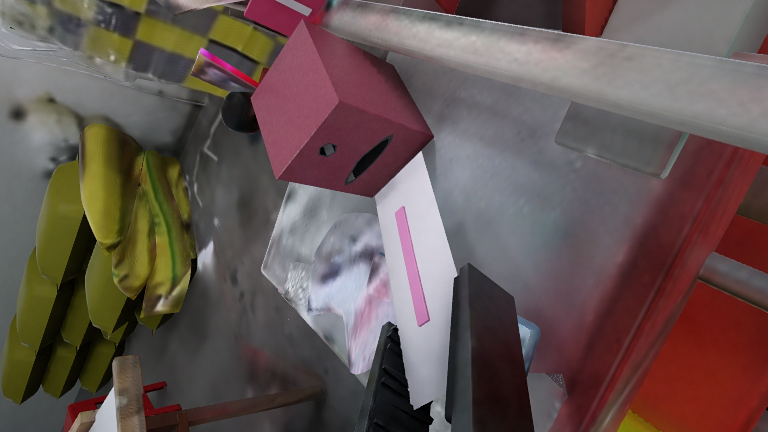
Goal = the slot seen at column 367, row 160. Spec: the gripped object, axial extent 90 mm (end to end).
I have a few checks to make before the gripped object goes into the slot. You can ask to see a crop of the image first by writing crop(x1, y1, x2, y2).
crop(230, 0, 650, 420)
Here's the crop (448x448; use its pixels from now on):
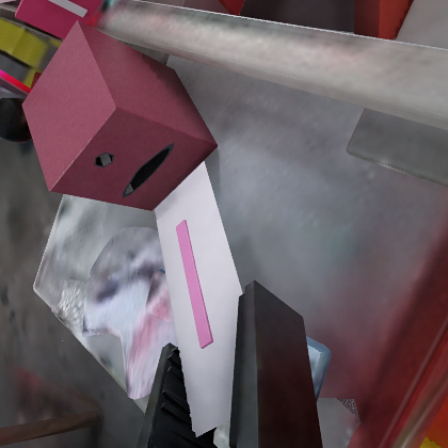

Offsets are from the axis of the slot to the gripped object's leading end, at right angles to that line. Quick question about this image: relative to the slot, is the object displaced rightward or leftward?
It's displaced rightward.

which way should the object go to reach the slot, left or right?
left

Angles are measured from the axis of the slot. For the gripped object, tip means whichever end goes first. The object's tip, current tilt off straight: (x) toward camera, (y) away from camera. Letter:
y

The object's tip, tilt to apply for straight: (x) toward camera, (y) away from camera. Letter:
x

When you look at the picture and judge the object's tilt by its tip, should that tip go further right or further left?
The tip should go further left.

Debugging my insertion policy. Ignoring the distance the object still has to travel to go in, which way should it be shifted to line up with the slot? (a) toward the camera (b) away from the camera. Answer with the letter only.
b

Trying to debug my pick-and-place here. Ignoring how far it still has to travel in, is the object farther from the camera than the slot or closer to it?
Closer

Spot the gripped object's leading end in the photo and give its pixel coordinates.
[178, 186]

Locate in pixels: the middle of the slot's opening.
[146, 171]

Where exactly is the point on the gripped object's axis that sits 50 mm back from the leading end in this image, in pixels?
[202, 293]

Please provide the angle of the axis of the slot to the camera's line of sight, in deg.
54°

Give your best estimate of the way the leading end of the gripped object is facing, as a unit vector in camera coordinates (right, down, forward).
[-0.14, -0.75, 0.65]

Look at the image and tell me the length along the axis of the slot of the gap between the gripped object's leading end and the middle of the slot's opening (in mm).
19 mm

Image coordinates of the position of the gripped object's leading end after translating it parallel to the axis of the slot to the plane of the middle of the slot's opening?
[161, 150]

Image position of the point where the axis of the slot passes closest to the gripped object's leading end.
[161, 206]
